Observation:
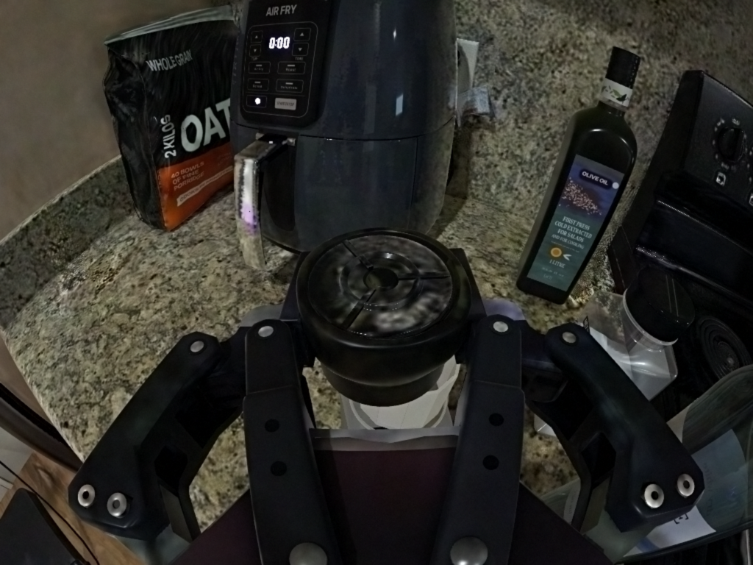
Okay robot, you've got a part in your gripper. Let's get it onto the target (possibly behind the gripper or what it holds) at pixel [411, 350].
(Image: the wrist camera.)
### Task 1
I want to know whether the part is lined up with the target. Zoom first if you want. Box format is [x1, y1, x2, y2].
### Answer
[190, 210, 490, 510]
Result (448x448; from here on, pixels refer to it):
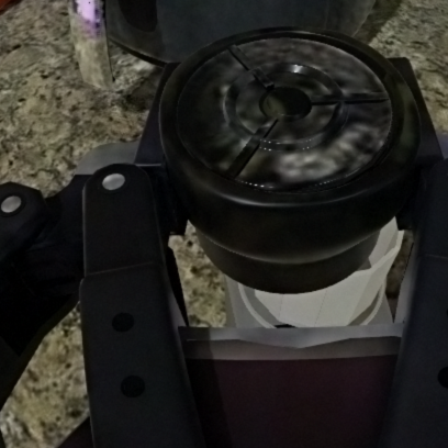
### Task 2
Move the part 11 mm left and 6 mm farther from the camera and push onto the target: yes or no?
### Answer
No. That move goes the wrong way. Tilt the part's back end 4° right, pivoting on its bottom. Move the part 11 mm right and 6 mm farther from the camera. Then push it straight on.
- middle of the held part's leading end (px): (287, 212)
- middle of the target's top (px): (331, 210)
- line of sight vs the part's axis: 33°
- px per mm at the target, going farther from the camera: 3.1
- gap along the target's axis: 4 mm
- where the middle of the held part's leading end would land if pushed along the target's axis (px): (286, 222)
